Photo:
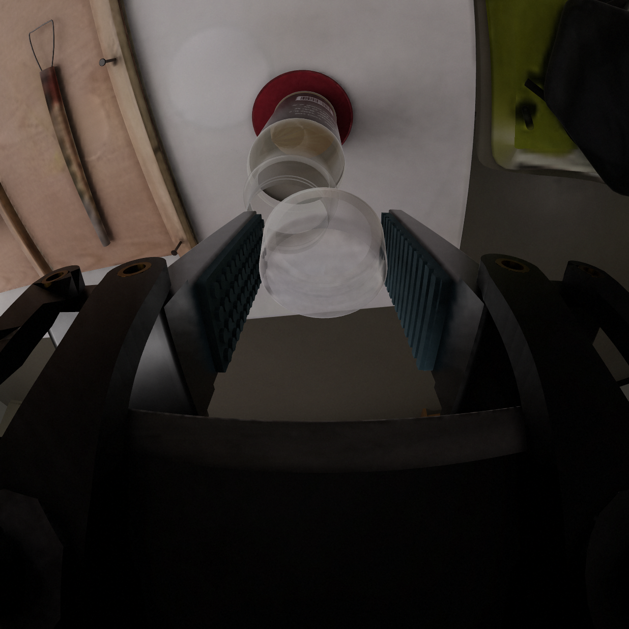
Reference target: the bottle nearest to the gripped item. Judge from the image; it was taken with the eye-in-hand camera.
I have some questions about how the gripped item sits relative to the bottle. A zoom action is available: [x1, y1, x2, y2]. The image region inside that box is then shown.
[160, 60, 460, 360]
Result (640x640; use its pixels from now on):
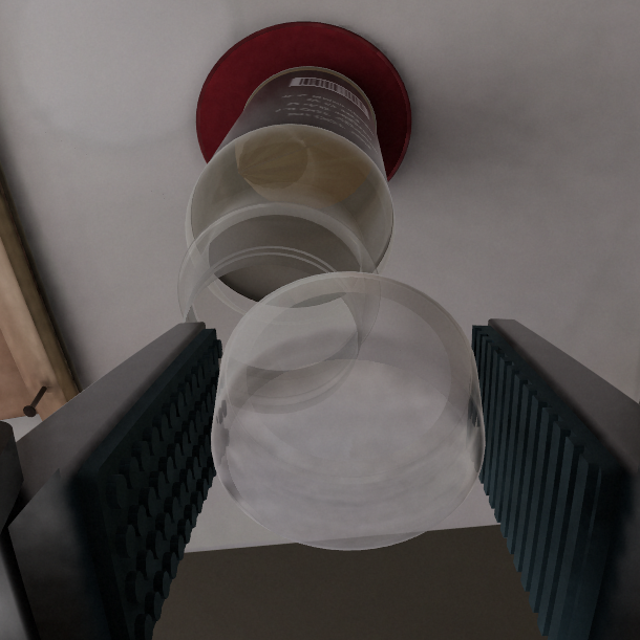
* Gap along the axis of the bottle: 1.6 cm
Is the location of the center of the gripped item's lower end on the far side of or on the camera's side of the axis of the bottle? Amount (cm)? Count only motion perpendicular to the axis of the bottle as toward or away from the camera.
0.1 cm to the camera's side
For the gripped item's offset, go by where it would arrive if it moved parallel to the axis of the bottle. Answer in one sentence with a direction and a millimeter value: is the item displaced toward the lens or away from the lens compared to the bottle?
It is displaced 1 mm toward the lens.
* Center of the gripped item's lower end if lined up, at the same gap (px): (263, 384)
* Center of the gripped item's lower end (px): (348, 383)
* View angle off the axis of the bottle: 30°
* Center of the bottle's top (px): (271, 336)
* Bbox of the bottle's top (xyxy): [182, 255, 360, 406]
